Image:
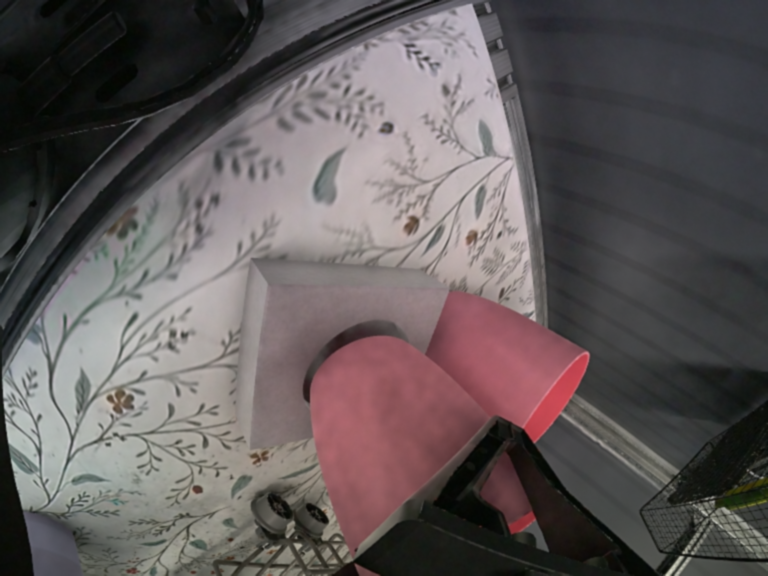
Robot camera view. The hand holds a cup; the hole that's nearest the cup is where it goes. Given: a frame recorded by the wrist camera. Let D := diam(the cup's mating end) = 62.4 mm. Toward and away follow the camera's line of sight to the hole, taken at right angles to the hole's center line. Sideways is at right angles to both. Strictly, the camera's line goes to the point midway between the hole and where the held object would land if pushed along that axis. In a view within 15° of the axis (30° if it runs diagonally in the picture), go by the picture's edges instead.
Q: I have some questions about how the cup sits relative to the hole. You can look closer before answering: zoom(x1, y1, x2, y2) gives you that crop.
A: zoom(250, 270, 530, 550)
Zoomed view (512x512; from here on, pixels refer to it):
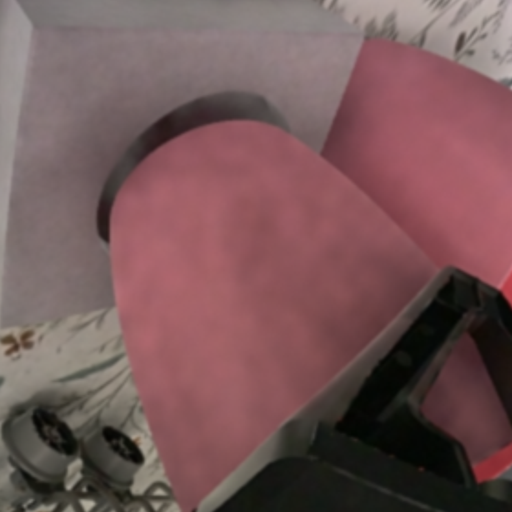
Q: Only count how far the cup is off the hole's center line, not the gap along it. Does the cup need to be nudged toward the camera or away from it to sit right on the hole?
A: Away from it
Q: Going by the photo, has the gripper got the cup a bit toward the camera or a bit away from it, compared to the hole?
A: A bit toward the camera, 1.8 mm.
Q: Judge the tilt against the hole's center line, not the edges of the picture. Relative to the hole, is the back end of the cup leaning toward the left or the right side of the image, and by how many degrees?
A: Toward the left side, 10 degrees
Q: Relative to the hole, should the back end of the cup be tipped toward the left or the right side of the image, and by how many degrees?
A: Toward the right side, 10 degrees
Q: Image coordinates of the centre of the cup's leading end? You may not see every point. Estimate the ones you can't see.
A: (207, 195)
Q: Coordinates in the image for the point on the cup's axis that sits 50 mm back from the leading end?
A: (286, 336)
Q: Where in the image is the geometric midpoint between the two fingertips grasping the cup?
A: (367, 404)
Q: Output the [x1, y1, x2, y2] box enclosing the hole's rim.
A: [97, 91, 290, 272]
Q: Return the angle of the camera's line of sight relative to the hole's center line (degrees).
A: 52°
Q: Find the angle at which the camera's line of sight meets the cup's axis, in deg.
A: 51°
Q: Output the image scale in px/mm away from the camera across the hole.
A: 2.1
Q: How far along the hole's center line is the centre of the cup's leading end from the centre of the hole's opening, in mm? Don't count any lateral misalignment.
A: 4.6 mm
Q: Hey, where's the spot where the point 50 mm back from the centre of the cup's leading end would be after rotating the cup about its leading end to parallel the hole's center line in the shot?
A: (318, 317)
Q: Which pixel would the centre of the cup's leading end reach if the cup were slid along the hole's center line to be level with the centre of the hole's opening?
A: (199, 186)
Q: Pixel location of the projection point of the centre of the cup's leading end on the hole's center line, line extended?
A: (209, 198)
